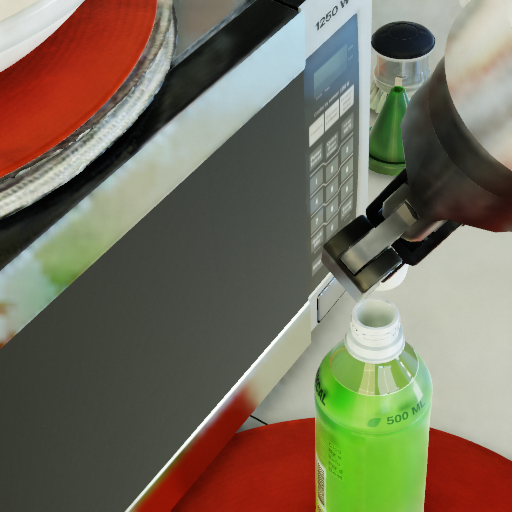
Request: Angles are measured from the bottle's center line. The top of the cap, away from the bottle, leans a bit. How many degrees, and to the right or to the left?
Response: 8° to the right
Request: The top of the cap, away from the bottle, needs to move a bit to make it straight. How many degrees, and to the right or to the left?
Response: 8° to the left
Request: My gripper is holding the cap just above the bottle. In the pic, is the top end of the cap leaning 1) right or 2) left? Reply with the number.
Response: 1
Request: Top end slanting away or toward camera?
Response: toward
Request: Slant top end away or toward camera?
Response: away
